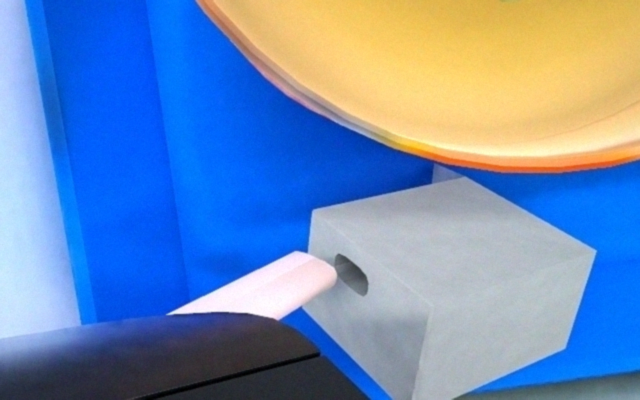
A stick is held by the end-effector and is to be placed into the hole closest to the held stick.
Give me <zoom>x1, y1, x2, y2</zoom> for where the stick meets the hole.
<zoom>120, 100, 420, 400</zoom>
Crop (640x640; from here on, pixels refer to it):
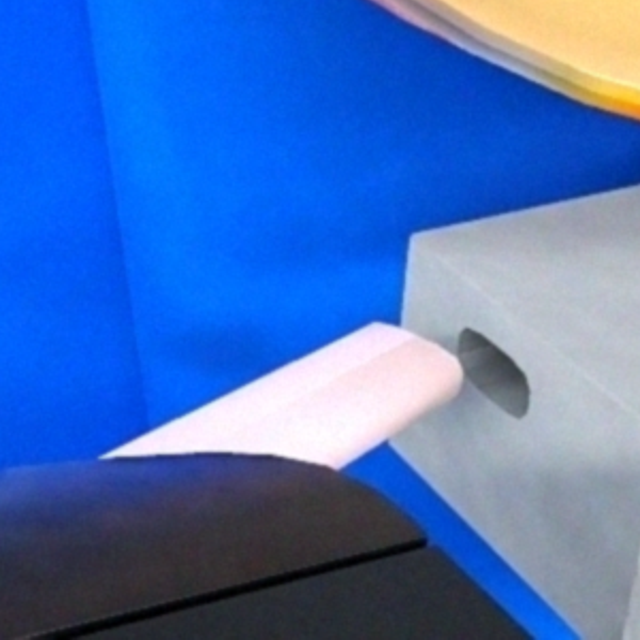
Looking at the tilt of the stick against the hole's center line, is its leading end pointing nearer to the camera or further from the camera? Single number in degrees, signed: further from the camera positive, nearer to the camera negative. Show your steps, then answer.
If it were straight, the stick would be seen about 60° from end-on
It's seen about 35° from end-on
Its tail end leans 60 - 35 = 25° nearer to the camera, so its leading end points further from the camera
Answer: 25
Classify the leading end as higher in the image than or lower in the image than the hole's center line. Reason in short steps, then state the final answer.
Leading end at (419, 356), hole at (492, 372)
Gap along the axis ≈ 7.8 mm
Pushed straight in, it lands at (482, 339)
Its miss has a component of 34.7 px toward the top of the picture
Scale that way ≈ 9.62 px/mm
Offset = 34.7 / 9.62 = 3.6 mm
Answer: Higher
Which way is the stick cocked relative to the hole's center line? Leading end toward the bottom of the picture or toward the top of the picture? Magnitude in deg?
Up, 8°
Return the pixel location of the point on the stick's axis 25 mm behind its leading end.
(277, 435)
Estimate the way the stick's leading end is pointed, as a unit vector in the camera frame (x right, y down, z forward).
[0.49, -0.19, 0.85]
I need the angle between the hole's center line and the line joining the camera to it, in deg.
57°
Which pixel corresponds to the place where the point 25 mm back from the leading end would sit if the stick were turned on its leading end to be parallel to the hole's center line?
(195, 416)
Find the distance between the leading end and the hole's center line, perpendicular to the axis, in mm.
3.6 mm
